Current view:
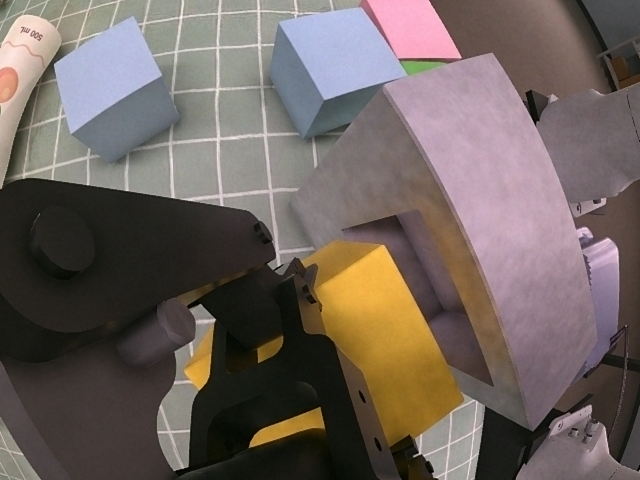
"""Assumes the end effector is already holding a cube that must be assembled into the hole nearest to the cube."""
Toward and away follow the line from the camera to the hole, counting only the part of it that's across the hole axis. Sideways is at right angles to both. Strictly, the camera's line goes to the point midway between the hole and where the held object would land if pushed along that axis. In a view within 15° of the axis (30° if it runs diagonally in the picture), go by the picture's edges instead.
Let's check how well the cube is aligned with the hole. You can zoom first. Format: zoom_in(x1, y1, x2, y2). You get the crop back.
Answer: zoom_in(250, 150, 550, 450)
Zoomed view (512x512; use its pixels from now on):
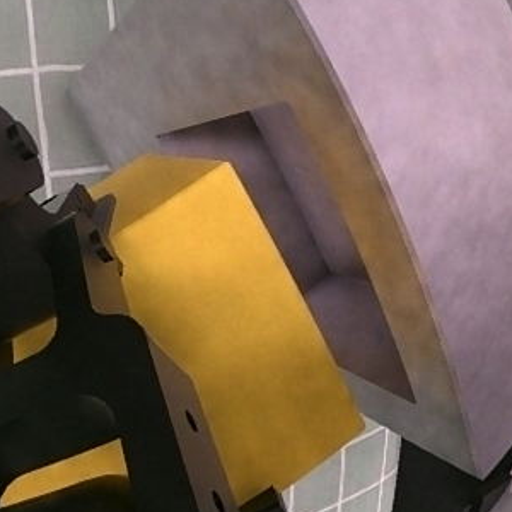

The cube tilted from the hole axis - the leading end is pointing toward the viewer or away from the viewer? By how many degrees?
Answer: toward, 6°

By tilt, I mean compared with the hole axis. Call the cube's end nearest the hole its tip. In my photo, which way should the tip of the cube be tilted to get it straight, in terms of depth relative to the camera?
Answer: Away from the camera

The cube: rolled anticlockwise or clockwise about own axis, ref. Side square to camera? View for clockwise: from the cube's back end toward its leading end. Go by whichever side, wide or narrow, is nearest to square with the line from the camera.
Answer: clockwise

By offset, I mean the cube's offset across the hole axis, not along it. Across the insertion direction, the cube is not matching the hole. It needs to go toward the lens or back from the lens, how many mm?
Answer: Toward the lens, 7 mm.

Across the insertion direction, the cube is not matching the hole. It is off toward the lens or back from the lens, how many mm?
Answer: Back from the lens, 7 mm.

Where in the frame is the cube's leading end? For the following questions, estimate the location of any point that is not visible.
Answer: [246, 274]

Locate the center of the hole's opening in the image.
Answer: [271, 251]

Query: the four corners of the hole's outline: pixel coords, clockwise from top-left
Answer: [155, 135], [287, 99], [421, 407], [262, 328]

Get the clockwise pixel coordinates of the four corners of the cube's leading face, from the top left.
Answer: [146, 152], [229, 159], [370, 430], [252, 330]

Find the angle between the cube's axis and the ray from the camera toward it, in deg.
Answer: 79°

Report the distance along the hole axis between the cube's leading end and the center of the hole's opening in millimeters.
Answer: 7 mm

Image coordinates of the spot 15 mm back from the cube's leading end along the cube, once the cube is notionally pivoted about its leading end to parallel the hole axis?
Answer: [198, 308]

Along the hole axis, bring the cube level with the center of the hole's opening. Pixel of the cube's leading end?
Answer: [265, 259]
